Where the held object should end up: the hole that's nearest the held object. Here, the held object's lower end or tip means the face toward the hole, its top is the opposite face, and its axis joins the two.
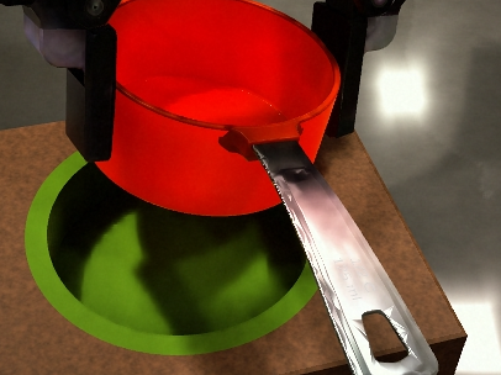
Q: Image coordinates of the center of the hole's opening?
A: (179, 226)
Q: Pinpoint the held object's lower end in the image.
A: (198, 144)
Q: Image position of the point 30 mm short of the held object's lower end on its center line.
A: (214, 62)
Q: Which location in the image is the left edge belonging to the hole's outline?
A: (45, 224)
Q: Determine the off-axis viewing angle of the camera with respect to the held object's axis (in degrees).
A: 54°
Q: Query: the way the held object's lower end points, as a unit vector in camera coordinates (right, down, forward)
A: [-0.19, 0.78, 0.60]
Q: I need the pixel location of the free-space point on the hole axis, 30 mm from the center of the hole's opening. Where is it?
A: (180, 152)
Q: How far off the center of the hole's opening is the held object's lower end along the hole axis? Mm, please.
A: 6.2 mm
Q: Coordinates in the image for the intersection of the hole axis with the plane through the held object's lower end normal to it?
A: (179, 212)
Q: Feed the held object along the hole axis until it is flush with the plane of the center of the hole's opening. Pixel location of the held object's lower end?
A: (197, 158)
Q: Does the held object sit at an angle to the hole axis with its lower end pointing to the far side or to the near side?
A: near side
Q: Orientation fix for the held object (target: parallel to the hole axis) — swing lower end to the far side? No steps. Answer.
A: yes
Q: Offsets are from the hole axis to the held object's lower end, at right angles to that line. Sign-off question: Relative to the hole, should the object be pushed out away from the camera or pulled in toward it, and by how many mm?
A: In toward the camera, 28.6 mm
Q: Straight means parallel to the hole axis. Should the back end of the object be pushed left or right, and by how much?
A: Left, 7°
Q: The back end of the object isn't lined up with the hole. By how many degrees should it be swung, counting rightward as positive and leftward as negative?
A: -7°
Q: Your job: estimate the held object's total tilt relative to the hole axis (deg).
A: 10°
